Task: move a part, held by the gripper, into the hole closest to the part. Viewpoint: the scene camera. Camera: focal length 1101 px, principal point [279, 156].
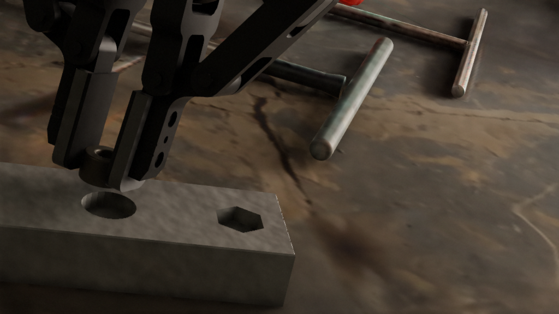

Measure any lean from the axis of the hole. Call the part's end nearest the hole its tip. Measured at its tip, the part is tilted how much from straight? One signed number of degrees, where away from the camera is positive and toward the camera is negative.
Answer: -5°

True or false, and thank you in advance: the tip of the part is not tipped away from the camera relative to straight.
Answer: True

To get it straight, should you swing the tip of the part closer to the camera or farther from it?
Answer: farther

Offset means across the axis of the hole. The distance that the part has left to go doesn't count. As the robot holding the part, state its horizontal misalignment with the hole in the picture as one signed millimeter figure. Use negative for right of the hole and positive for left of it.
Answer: +5 mm

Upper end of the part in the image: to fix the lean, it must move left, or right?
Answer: left

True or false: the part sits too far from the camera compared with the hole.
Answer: True

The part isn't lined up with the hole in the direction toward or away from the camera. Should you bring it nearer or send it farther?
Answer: Nearer
